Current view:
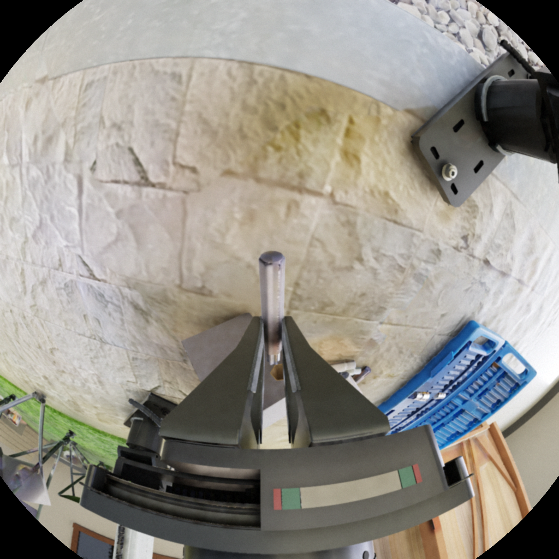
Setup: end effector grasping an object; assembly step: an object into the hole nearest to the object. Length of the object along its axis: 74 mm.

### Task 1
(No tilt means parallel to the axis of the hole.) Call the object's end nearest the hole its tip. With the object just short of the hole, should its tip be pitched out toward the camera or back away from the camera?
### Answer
Out toward the camera
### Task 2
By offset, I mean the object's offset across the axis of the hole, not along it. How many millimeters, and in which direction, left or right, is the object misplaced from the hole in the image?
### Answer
5 mm, left
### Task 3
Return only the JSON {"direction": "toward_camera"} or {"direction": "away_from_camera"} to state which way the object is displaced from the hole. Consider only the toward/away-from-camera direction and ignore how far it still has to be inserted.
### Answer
{"direction": "toward_camera"}
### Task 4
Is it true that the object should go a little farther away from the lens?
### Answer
Yes
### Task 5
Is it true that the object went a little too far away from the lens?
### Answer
No
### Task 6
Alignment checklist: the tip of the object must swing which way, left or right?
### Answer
right
